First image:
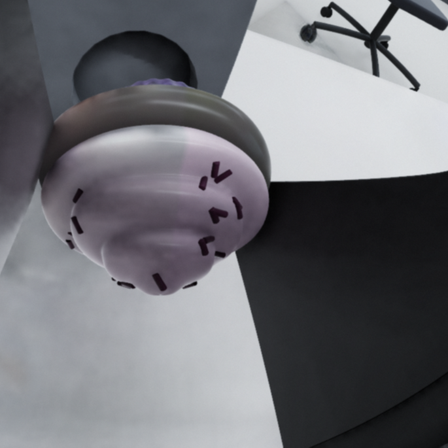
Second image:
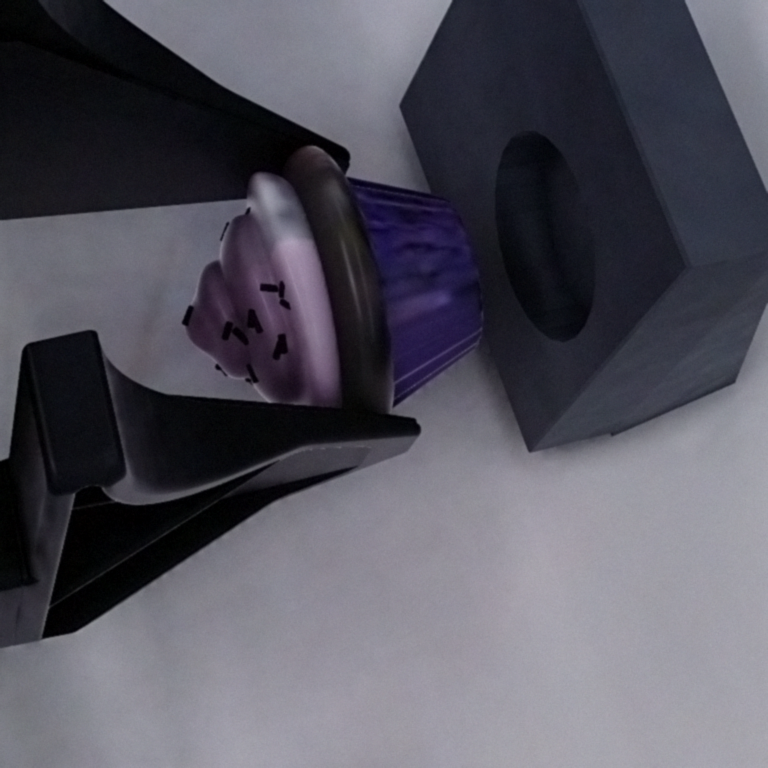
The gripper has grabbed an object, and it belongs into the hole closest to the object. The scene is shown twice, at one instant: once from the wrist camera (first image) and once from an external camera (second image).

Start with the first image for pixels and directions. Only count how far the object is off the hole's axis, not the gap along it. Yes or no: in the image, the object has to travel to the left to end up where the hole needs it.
Yes
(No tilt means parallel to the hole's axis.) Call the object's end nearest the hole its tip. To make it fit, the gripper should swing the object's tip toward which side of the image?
Left
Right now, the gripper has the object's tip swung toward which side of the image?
Right
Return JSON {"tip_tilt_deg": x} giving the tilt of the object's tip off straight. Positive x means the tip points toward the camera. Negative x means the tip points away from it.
{"tip_tilt_deg": 7}
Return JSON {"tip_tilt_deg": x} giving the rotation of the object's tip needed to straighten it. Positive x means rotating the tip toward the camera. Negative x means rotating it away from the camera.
{"tip_tilt_deg": -7}
